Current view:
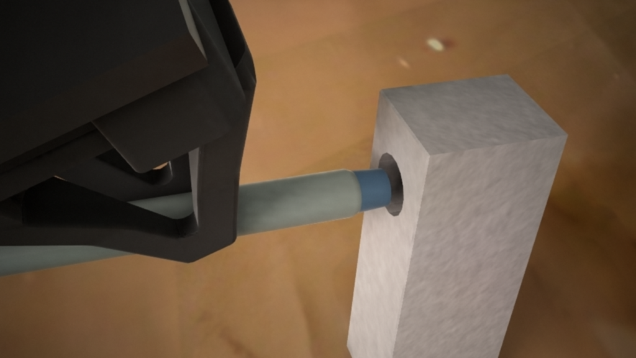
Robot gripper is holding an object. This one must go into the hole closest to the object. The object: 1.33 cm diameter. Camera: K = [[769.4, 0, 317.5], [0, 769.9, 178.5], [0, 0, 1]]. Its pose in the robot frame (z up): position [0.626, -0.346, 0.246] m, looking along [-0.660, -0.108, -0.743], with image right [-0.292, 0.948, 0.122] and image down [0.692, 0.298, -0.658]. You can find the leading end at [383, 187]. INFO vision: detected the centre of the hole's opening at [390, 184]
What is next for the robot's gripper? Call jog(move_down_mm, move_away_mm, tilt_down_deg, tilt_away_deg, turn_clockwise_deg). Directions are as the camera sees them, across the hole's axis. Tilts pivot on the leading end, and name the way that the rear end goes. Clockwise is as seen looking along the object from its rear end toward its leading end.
jog(-0.5, 0.3, 0, 2, 0)
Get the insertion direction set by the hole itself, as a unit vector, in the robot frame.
[-0.56, 0.83, 0.00]
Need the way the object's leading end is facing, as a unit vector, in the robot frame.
[-0.58, 0.81, -0.03]
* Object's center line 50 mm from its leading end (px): [206, 215]
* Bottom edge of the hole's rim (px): [395, 216]
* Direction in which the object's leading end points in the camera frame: [0.94, -0.14, 0.32]
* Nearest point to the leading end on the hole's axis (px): [382, 185]
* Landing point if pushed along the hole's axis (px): [391, 186]
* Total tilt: 2 degrees
